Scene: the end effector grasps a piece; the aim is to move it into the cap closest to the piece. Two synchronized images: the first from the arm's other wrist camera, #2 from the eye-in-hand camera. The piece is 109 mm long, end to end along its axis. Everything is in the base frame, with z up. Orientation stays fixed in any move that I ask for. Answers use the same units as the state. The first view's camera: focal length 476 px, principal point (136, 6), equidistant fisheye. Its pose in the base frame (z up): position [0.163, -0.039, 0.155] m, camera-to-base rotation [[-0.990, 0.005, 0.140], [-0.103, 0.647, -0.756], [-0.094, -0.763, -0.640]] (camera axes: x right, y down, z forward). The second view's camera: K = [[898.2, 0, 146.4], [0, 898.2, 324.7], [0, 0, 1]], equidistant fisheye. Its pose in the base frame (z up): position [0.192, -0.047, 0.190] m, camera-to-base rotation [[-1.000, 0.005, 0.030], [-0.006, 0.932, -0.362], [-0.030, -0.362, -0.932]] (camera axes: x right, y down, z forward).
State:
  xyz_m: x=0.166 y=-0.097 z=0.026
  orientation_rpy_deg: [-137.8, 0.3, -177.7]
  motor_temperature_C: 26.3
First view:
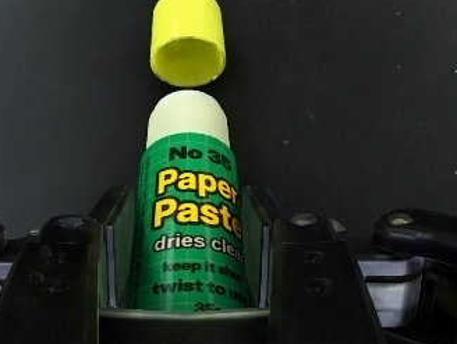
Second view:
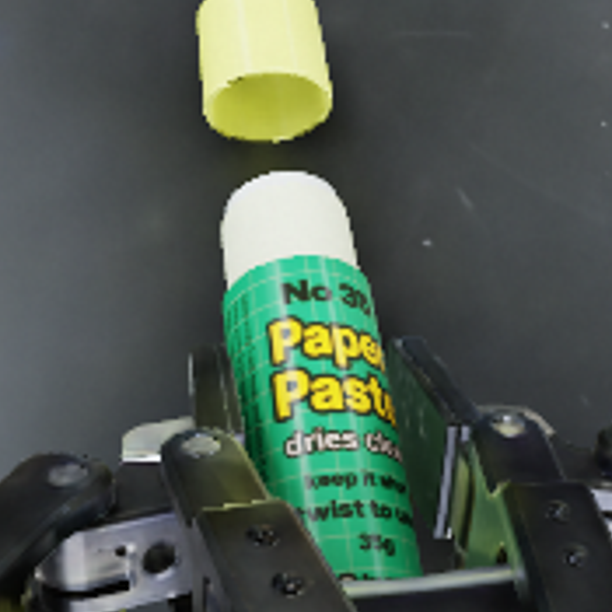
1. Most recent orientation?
[-137.8, 0.3, -177.7]
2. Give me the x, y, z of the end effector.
x=0.166 y=-0.097 z=0.026
